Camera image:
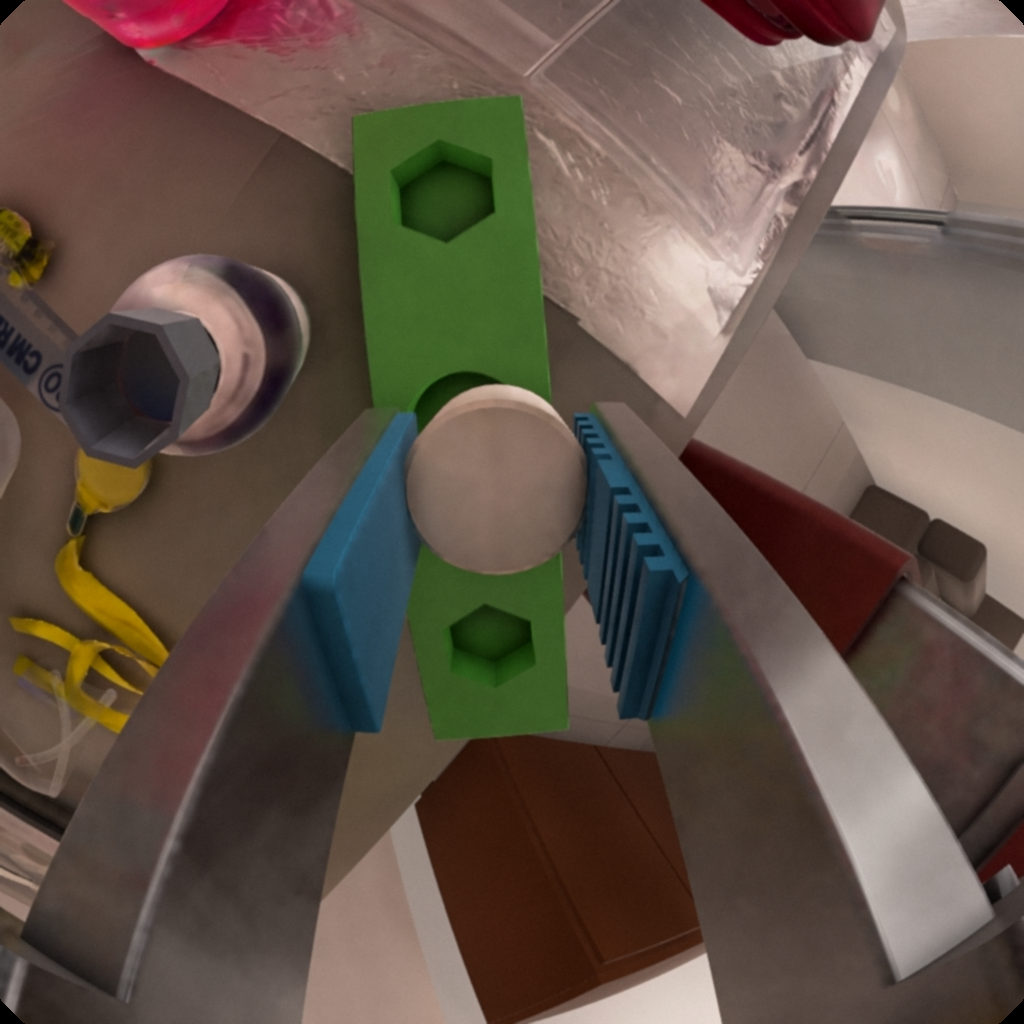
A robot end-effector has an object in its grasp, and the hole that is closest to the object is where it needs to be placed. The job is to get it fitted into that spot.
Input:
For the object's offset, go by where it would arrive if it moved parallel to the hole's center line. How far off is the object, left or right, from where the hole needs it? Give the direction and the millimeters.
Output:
7.7 mm right

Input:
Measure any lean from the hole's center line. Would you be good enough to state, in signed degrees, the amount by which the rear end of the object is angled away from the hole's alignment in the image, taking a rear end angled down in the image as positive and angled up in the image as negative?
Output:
+3°
